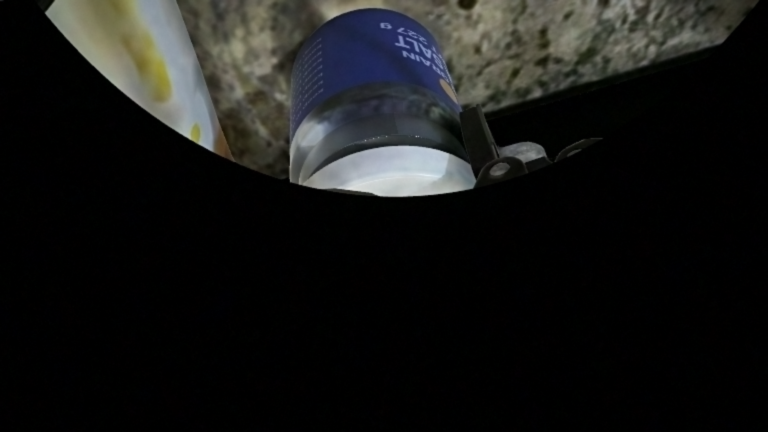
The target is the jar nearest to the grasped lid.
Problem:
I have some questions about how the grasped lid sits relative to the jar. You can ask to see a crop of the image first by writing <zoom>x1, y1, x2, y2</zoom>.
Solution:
<zoom>210, 30, 580, 400</zoom>
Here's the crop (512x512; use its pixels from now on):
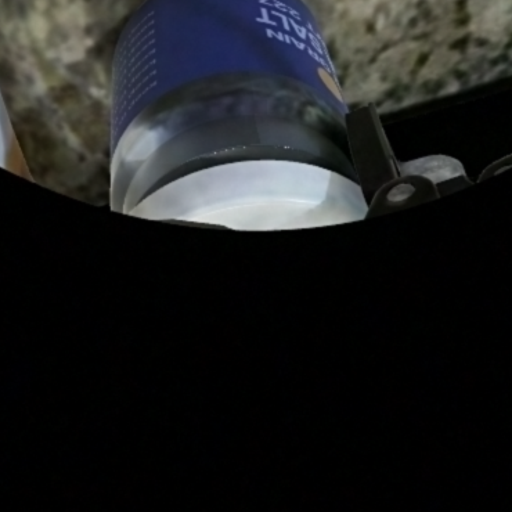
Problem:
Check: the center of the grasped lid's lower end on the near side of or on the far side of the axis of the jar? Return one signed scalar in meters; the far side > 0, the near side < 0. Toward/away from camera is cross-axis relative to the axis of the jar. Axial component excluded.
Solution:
0.0006
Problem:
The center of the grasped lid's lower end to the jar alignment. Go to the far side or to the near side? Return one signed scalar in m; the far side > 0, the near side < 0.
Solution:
-0.0006
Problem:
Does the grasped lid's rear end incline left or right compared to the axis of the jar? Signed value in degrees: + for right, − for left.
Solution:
-1
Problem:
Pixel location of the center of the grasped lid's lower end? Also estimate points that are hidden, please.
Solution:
x=250, y=268
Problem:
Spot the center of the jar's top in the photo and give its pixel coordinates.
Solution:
x=248, y=248
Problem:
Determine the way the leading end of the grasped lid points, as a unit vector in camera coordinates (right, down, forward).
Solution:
[-0.11, -0.73, 0.67]
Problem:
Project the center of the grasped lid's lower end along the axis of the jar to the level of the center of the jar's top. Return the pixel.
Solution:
x=247, y=250
